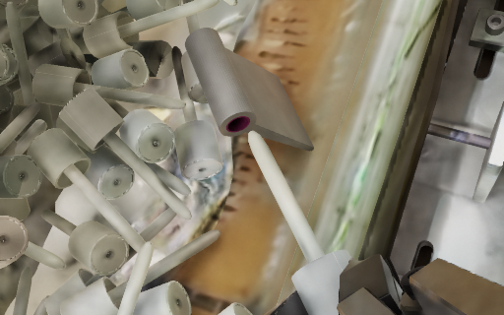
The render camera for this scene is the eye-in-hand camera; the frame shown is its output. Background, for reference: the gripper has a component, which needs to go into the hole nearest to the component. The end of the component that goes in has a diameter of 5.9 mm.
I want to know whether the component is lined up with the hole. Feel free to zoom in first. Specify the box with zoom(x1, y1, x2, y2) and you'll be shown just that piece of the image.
zoom(170, 60, 320, 210)
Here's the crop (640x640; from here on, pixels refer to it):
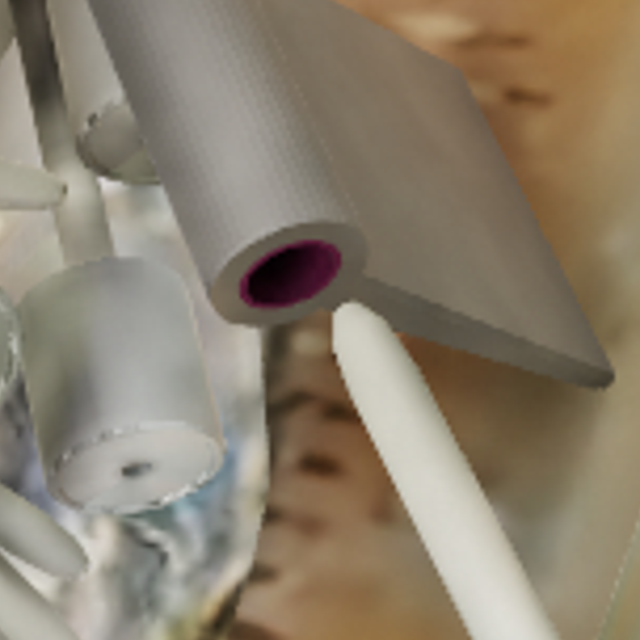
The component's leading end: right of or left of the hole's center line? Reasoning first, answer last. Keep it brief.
Leading end at (345, 306), hole at (290, 275)
Gap along the axis ≈ 6.1 mm
Pushed straight in, it lands at (320, 250)
Its miss has a component of 37.3 px right
Scale that way ≈ 11.8 px/mm
Offset = 37.3 / 11.8 = 3.2 mm
Answer: right
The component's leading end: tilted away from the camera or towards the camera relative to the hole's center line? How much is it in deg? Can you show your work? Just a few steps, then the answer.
If it were straight, the component would be seen about 59° from end-on
It's seen about 62° from end-on
Its rear end leans 62 - 59 = 3° away from the camera, so its leading end points towards the camera
Answer: towards, 3 deg
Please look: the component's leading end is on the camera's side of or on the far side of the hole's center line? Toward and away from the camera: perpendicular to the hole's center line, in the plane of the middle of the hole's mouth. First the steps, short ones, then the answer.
Leading end at (345, 306), hole at (290, 275)
Gap along the axis ≈ 6.1 mm
Pushed straight in, it lands at (320, 250)
Its miss has a component of 11.2 px towards the camera
Scale that way ≈ 6.39 px/mm
Offset = 11.2 / 6.39 = 1.8 mm
Answer: camera's side
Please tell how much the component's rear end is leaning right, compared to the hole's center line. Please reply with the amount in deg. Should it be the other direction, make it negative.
3
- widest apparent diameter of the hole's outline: 95 px
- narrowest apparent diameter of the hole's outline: 50 px
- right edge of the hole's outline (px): (333, 256)
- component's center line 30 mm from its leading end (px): (502, 611)
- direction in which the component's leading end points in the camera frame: [-0.40, -0.81, 0.43]
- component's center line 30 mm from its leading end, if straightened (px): (481, 613)
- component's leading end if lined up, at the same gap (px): (315, 332)
